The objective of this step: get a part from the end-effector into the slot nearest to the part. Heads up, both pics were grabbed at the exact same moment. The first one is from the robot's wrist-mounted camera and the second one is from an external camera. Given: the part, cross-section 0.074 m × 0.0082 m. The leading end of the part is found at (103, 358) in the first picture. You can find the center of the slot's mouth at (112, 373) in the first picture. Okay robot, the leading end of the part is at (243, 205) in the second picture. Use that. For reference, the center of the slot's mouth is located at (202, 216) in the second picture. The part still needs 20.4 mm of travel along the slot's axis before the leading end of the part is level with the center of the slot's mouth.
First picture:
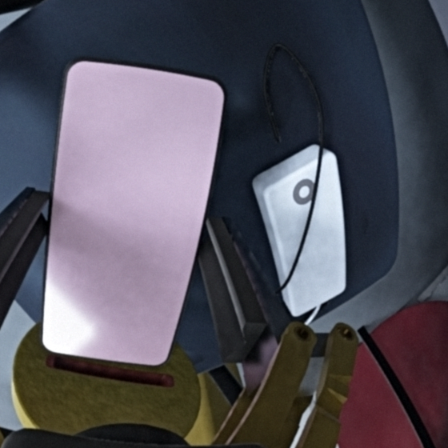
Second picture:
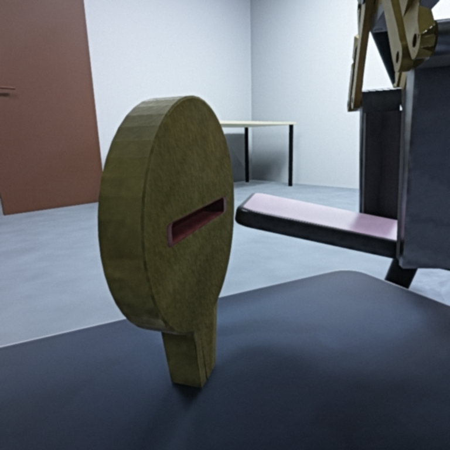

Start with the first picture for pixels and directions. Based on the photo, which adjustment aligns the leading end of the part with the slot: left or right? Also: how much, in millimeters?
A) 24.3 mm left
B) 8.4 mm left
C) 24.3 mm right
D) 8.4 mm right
D
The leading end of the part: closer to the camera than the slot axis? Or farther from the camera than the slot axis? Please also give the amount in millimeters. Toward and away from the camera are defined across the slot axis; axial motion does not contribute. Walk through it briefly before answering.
The first picture: leading end at (103, 358), slot at (112, 373)
The second picture: leading end at (243, 205), slot at (202, 216)
Let g be the gap along the axis, d the offset away from the first picture's camera, and s the offset to the right in the first picture
s ≈ -8.4 mm
In the first picture it looks 5.9 mm out along the axis: 0.6 g + 0.8 d + 0.03 s = 5.9
In the second picture it looks 22.2 mm out along the axis: 0.93 g - 0.02 d - 0.36 s = 22.2
Solving: g = 20.5 mm, d = -7.7 mm
=> 7.7 mm closer
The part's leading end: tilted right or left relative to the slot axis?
right
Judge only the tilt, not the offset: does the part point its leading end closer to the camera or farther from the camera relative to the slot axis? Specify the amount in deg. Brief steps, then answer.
Leading end at (103, 358)
50 mm back along its center line: (116, 283)
If it were straight, that would be at (128, 296)
The difference has a component of 9.9 px farther from the camera
At about 1.26 px/mm, that's 9.9 / 1.26 = 7.9 mm
Its tail end leans asin(7.9 / 50) = 9° that way, so its leading end points closer to the camera
=> 9° closer
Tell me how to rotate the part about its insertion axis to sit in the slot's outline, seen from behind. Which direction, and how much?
Counterclockwise, 3 degrees
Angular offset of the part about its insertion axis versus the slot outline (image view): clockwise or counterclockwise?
clockwise
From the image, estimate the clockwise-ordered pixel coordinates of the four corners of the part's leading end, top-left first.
(48, 344), (159, 360), (160, 369), (45, 352)
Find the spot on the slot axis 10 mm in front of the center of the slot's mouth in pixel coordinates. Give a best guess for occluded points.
(116, 364)
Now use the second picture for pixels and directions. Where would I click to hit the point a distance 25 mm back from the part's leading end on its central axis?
(288, 214)
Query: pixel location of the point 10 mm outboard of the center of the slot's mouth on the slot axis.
(220, 217)
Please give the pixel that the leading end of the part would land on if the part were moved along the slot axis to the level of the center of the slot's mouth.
(208, 204)
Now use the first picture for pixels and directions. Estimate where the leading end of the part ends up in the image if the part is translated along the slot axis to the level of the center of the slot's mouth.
(95, 376)
